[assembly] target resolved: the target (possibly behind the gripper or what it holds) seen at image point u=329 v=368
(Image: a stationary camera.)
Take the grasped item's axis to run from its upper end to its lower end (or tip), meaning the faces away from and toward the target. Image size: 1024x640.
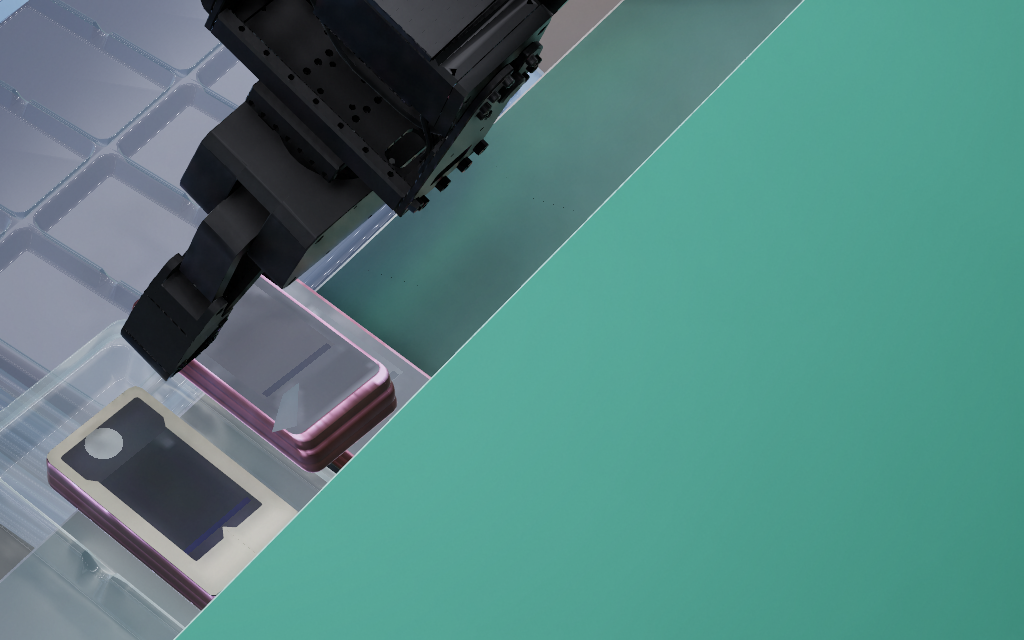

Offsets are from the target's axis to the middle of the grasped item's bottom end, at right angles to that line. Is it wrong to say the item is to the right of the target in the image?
Yes
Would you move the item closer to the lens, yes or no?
No
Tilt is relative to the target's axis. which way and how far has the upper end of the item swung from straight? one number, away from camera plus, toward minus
+2°
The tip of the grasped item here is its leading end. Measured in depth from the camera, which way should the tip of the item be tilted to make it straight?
Away from the camera
